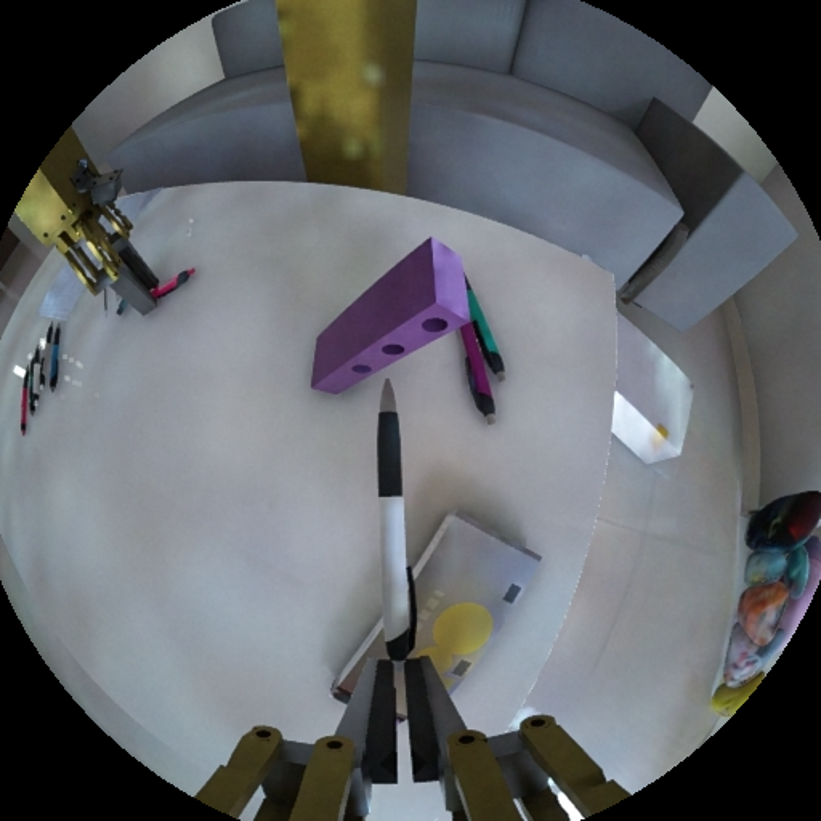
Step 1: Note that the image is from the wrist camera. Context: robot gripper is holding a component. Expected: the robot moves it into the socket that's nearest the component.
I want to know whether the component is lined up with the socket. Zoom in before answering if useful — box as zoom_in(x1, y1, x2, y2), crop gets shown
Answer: zoom_in(320, 280, 510, 470)
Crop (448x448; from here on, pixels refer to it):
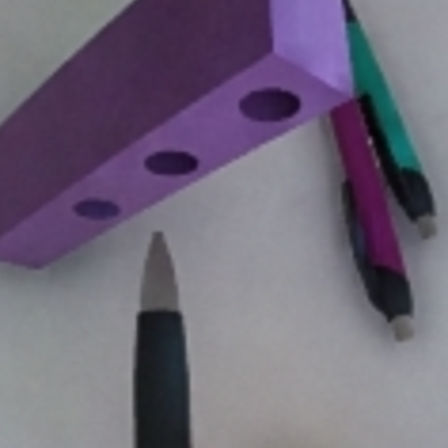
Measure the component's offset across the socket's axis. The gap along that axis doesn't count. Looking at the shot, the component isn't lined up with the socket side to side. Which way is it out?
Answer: Left
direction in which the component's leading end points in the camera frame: [-0.04, -0.95, 0.30]
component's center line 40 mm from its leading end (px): x=162, y=432
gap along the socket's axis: 19 mm
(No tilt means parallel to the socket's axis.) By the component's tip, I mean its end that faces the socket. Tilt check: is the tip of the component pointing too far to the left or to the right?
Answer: left
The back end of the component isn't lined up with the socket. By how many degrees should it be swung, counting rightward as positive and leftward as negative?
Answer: -2°
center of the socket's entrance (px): x=171, y=163
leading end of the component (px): x=158, y=232
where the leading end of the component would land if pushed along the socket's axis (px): x=160, y=152
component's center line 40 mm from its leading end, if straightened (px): x=155, y=432
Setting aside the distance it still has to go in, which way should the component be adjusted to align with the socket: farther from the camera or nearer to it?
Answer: Farther
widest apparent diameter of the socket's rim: 55 px
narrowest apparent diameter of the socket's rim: 26 px
